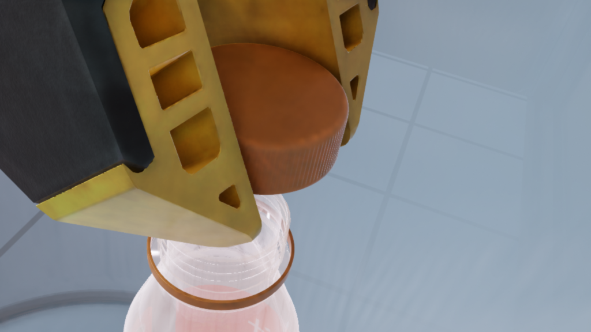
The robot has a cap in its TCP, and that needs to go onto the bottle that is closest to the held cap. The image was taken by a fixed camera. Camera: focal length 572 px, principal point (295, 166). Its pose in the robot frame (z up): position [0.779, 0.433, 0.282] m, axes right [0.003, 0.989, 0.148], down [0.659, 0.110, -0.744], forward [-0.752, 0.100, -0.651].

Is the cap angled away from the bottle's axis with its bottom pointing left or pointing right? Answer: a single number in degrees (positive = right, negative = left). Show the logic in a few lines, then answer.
Bottom at (254, 134)
10 mm back along its center line: (260, 100)
If it were straight, that would be at (259, 99)
The difference has a component of 1.0 px right
At about 4.44 px/mm, that's 1.0 / 4.44 = 0.2 mm
Its top leans asin(0.2 / 10) = 1° that way, so its bottom points left
Answer: -1
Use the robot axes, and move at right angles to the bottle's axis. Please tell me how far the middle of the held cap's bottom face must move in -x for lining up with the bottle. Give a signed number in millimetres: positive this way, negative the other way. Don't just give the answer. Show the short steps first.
Move right ≈ -5.1 mm, along [0.01, 1.00, 0.00]
Move away from the camera ≈ -2.2 mm, along [-1.00, 0.01, 0.00]
x: -5.1 × 0.01 + -2.2 × -1.0 = 2.1 mm
Answer: -2.1
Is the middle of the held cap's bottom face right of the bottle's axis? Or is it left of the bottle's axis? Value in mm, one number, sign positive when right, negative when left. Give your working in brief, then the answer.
Bottom at (254, 134), bottle at (225, 210)
Gap along the axis ≈ 24.6 mm
Pushed straight on, it lands at (245, 206)
Its miss has a component of 19.5 px right
Scale that way ≈ 3.82 px/mm
Offset = 19.5 / 3.82 = 5.1 mm
Answer: 5.1
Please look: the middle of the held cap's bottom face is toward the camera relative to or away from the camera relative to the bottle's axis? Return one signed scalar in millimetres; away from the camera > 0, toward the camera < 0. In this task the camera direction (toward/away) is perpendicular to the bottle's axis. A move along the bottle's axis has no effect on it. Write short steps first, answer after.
Bottom at (254, 134), bottle at (225, 210)
Gap along the axis ≈ 24.6 mm
Pushed straight on, it lands at (245, 206)
Its miss has a component of 6.0 px away from the camera
Scale that way ≈ 2.73 px/mm
Offset = 6.0 / 2.73 = 2.2 mm
Answer: 2.2
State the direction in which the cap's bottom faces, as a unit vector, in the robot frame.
[-0.01, -0.02, -1.00]
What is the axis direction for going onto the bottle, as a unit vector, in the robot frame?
[0.00, 0.00, -1.00]
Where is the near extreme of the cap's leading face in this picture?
(249, 194)
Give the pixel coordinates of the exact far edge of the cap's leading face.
(259, 86)
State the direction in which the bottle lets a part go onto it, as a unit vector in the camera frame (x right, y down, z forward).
[-0.15, 0.74, 0.65]
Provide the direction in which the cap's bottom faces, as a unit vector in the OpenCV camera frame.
[-0.17, 0.73, 0.66]
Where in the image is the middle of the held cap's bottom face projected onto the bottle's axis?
(232, 137)
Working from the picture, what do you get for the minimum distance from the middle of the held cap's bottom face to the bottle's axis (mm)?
5.6 mm
